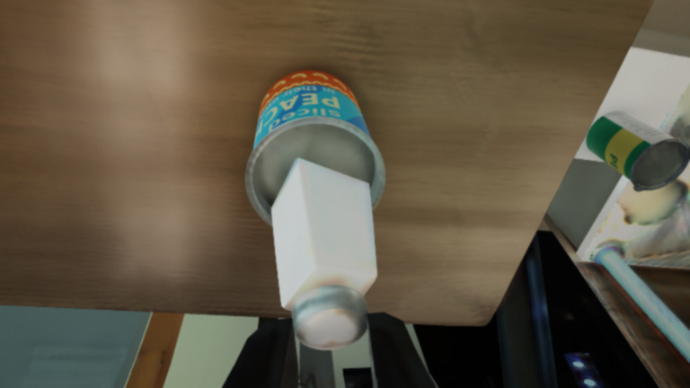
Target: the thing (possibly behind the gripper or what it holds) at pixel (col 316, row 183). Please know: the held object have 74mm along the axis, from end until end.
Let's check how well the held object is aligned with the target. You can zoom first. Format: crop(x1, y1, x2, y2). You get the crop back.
crop(130, 28, 490, 388)
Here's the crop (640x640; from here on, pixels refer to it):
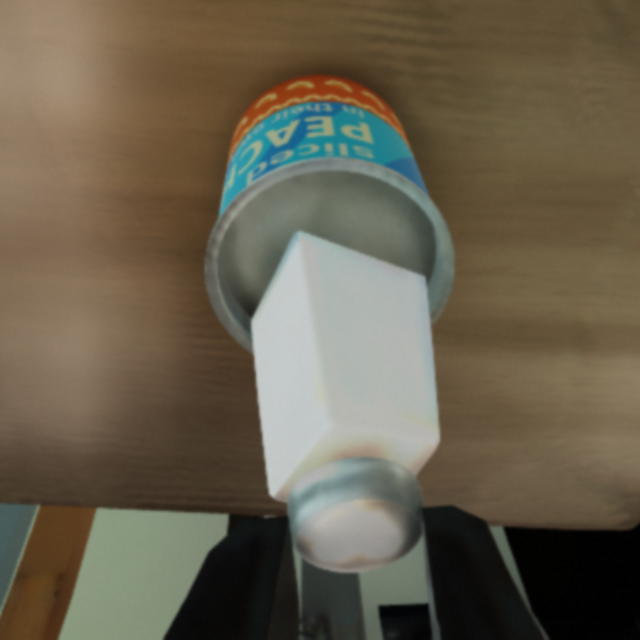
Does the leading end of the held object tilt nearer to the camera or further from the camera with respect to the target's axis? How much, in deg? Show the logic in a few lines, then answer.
Leading end at (335, 298)
50 mm back along its center line: (353, 446)
If it were straight, that would be at (348, 427)
The difference has a component of 21.3 px further from the camera
At about 3.5 px/mm, that's 21.3 / 3.5 = 6.1 mm
Its rear end leans asin(6.1 / 50) = 7° that way, so its leading end points nearer to the camera
So: 7° nearer
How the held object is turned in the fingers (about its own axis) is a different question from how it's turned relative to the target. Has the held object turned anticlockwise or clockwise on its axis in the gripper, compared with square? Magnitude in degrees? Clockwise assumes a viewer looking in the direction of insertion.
33° clockwise
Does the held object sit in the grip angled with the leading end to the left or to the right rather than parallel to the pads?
Left
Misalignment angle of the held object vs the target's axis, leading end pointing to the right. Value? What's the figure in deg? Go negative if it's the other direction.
-1
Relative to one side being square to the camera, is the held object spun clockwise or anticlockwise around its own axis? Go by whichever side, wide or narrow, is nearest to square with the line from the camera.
Clockwise
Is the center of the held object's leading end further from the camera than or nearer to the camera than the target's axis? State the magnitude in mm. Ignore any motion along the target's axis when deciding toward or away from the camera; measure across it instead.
3.8 mm further
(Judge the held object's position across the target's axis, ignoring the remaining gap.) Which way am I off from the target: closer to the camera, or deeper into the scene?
Deeper into the scene.
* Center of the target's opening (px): (332, 276)
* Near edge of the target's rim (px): (321, 170)
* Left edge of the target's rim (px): (217, 287)
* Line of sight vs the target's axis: 31°
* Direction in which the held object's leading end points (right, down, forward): [-0.12, -0.63, 0.77]
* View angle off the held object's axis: 40°
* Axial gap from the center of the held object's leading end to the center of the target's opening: 5.3 mm
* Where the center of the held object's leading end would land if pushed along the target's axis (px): (334, 288)
